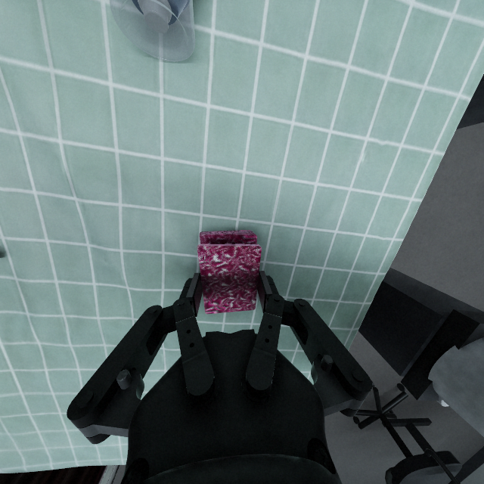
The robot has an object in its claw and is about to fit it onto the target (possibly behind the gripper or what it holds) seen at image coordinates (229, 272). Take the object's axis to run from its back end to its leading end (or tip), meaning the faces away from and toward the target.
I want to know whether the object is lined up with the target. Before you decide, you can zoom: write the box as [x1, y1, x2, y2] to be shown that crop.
[140, 190, 280, 330]
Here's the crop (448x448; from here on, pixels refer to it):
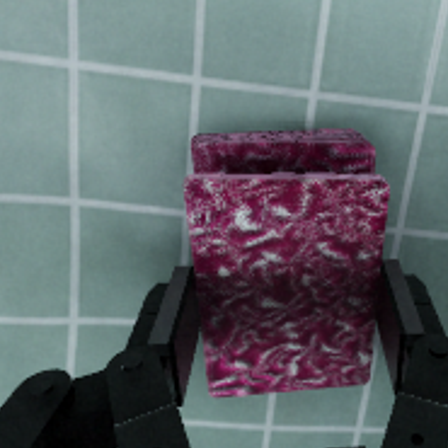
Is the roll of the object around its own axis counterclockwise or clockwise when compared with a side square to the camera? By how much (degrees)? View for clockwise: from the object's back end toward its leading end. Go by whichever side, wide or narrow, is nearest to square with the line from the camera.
1 degree counterclockwise
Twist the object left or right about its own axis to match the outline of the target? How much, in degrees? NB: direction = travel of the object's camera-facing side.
0 degrees
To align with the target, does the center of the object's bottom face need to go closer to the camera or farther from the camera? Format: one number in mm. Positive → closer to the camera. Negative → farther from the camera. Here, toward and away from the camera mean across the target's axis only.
3
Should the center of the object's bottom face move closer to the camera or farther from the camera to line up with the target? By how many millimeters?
3 mm closer
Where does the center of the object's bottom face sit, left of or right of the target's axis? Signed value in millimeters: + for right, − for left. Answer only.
0
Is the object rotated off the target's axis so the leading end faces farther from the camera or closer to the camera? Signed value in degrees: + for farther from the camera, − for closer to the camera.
-10
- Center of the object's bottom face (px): x=288, y=289
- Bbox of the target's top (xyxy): [192, 141, 374, 372]
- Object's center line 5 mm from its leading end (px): x=288, y=300
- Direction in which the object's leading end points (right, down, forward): [-0.07, -0.47, 0.88]
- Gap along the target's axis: 11 mm
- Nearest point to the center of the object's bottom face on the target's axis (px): x=287, y=282
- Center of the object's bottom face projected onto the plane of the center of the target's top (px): x=288, y=272
